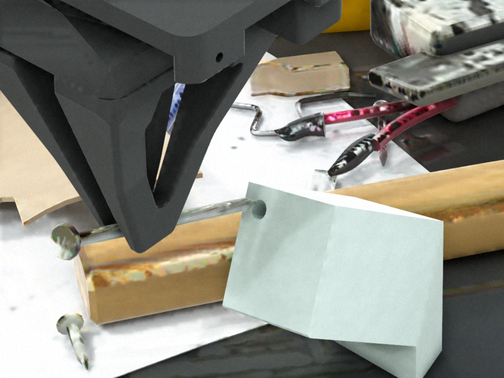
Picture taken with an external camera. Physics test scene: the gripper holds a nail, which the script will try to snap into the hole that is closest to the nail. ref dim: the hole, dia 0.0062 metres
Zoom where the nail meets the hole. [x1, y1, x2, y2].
[200, 140, 310, 250]
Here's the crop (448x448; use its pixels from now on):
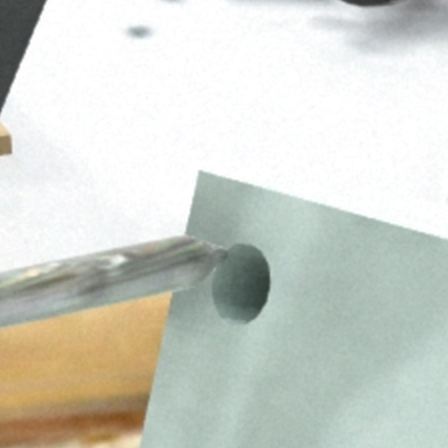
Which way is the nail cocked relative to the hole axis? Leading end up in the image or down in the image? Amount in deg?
up, 12°
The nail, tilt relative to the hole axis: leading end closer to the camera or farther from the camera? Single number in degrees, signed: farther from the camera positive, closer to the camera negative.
12
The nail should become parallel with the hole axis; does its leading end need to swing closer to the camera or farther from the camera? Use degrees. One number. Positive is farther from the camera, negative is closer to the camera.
-12
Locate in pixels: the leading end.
[223, 253]
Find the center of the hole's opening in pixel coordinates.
[241, 284]
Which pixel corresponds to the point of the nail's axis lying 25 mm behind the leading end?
[21, 295]
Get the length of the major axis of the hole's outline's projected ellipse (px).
84 px
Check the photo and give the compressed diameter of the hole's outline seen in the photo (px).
58 px
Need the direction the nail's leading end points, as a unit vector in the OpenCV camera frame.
[0.58, -0.11, 0.81]
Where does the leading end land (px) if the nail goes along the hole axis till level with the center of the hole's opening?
[247, 256]
